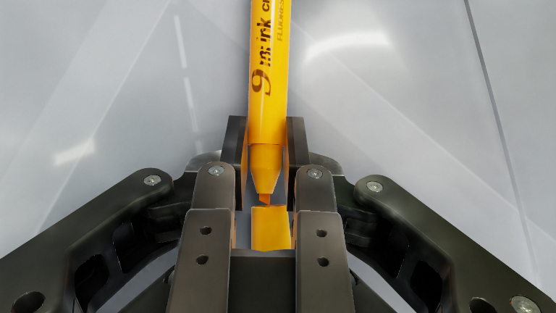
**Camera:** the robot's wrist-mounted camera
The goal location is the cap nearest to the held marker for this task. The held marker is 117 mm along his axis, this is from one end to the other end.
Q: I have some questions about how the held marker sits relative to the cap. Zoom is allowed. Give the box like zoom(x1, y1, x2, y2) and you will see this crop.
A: zoom(220, 120, 320, 220)
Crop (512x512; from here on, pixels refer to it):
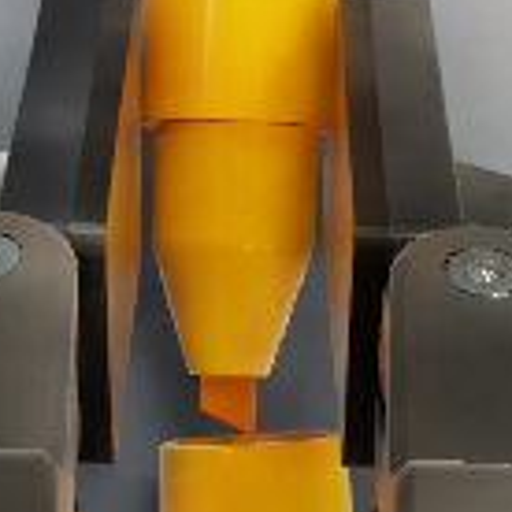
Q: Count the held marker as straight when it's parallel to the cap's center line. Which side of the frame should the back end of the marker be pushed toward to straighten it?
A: Left
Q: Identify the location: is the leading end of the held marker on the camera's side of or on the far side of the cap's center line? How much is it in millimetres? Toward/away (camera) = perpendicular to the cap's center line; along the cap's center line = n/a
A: Unclear from this view: probably between 15.0 mm to the camera's side and 8.0 mm to the far side. I'd look again from closer, or from another side.
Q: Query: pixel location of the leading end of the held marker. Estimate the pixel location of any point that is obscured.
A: [233, 433]
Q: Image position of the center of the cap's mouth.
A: [252, 439]
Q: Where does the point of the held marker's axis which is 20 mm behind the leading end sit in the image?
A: [240, 199]
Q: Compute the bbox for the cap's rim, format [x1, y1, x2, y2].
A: [174, 432, 330, 445]
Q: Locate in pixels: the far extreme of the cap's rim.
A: [251, 434]
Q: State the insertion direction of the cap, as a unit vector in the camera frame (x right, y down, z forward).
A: [0.06, 1.00, -0.07]
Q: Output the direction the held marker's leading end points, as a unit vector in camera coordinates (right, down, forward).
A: [-0.03, 1.00, -0.05]
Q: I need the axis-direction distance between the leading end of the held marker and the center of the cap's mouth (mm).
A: 0.7
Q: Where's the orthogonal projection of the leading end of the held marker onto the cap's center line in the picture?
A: [251, 430]
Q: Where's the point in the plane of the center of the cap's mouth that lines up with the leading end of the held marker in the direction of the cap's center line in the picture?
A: [233, 442]
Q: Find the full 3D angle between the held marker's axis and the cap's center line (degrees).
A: 5.2
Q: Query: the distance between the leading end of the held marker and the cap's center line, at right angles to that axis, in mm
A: 3.3
